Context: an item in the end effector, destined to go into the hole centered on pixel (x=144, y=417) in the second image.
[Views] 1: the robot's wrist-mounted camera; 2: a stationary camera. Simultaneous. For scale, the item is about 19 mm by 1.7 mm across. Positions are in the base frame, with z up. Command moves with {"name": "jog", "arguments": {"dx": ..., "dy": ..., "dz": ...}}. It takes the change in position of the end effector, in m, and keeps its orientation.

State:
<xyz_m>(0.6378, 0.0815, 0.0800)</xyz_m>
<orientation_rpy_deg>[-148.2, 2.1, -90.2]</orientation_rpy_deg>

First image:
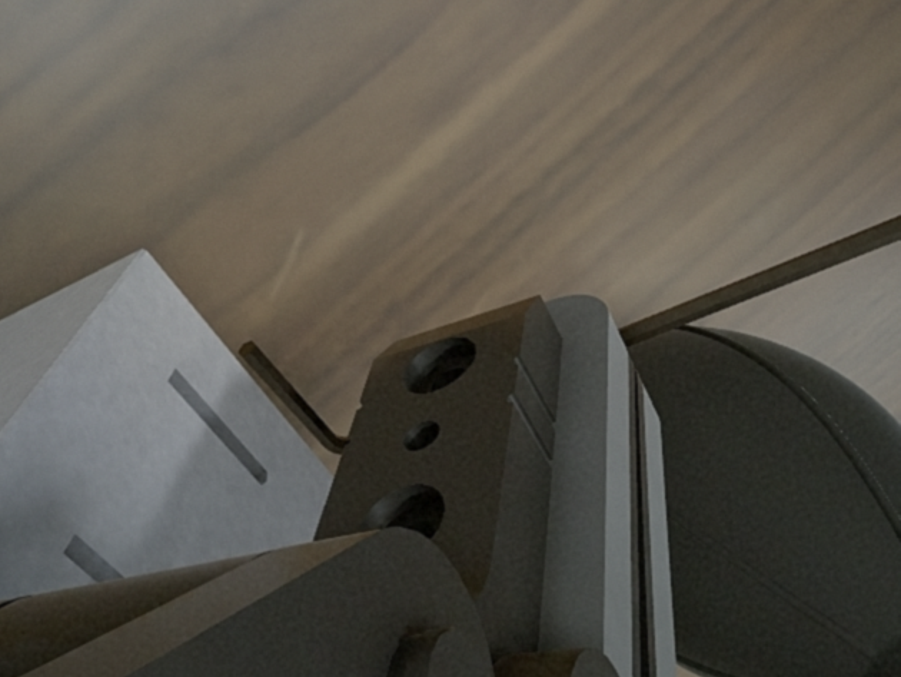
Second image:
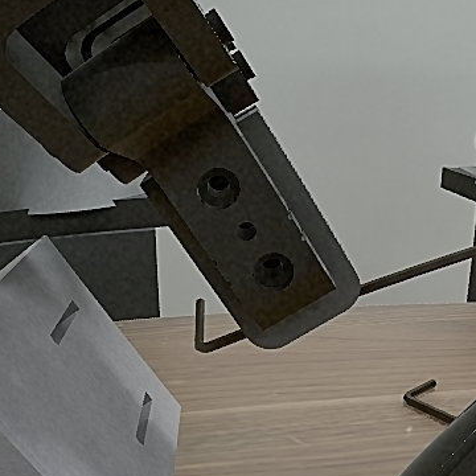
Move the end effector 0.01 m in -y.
{"name": "jog", "arguments": {"dx": 0.0000, "dy": -0.0100, "dz": 0.0000}}
